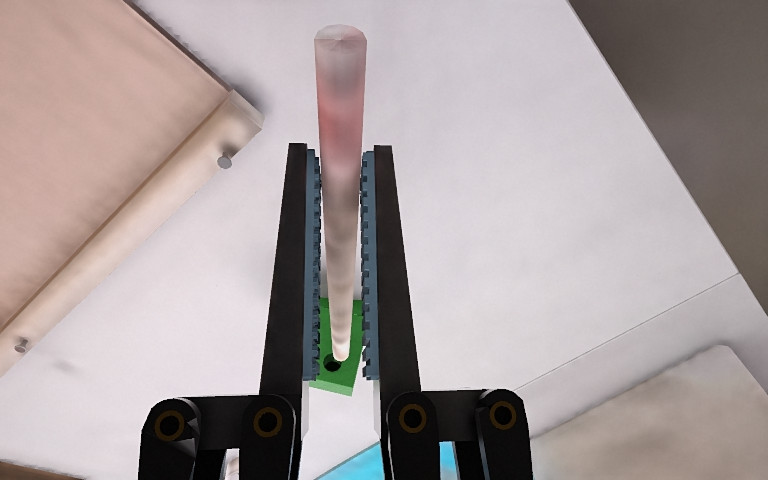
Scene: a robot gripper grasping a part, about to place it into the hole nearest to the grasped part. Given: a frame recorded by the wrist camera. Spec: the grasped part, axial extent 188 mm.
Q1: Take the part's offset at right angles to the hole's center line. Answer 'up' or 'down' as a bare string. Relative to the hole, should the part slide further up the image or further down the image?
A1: up

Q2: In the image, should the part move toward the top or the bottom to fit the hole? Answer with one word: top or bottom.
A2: top

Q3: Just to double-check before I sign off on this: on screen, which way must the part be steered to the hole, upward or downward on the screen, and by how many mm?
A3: Upward, 3 mm

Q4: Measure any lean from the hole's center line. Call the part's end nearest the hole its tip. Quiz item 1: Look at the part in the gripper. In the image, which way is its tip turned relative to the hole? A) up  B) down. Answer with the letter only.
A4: B

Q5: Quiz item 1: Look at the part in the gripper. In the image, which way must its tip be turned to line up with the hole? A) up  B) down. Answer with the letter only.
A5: A

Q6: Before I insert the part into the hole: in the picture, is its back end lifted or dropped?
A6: Lifted

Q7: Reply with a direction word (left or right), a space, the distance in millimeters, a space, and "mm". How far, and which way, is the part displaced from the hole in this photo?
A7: right 5 mm
